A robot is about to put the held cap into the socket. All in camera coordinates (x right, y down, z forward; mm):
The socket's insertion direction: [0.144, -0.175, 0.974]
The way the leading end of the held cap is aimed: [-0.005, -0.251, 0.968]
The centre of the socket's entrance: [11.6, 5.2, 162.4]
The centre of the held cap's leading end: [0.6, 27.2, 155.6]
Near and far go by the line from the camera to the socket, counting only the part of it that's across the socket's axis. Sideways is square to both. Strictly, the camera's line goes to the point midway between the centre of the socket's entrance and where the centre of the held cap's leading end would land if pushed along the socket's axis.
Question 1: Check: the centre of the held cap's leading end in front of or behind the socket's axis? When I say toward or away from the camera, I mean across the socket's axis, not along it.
Behind
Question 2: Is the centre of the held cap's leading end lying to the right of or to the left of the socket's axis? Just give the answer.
Left
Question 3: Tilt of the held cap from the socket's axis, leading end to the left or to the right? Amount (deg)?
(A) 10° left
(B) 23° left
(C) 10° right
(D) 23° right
A
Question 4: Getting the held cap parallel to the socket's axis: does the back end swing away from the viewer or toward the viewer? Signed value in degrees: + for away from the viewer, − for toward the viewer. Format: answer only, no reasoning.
-1
